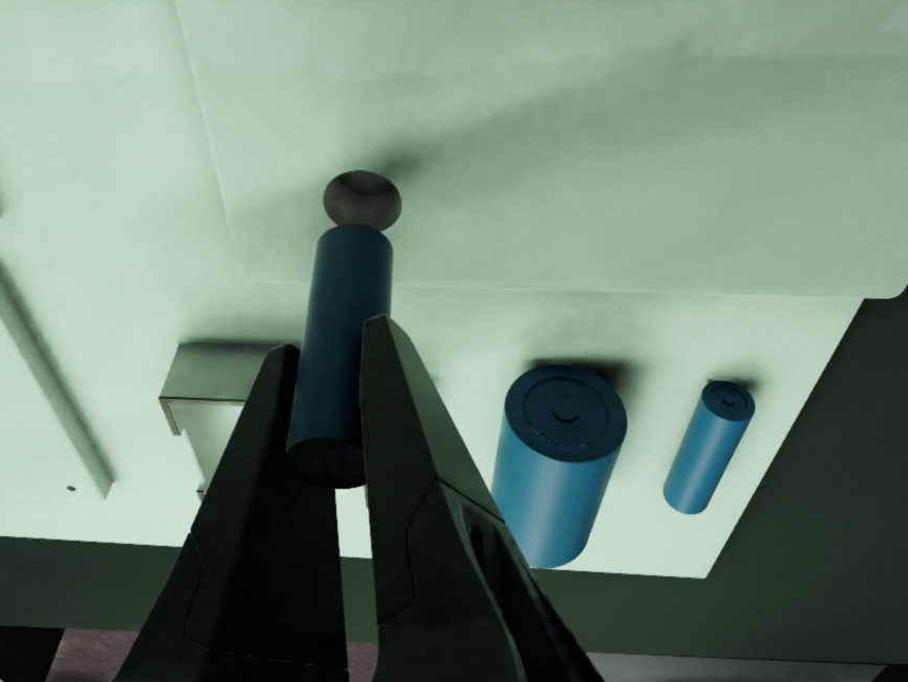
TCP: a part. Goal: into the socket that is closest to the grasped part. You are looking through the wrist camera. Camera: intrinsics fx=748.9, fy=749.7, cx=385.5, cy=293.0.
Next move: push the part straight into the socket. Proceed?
No. Swing the part's rear end 3° left and 2° towards the camera, pivoting on its leading end. Shift the part 2 mm towards the camera. Then slide it straight in.
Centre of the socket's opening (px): (362, 203)
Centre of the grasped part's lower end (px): (354, 251)
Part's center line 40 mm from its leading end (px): (338, 418)
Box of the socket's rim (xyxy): [323, 170, 401, 233]
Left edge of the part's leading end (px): (316, 245)
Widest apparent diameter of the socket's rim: 79 px
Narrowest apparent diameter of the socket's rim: 62 px
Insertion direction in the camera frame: [0.08, -0.70, 0.71]
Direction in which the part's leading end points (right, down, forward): [0.04, -0.73, 0.68]
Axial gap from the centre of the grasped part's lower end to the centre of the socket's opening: 13 mm
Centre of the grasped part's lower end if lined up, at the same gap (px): (355, 244)
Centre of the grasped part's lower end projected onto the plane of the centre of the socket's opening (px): (361, 210)
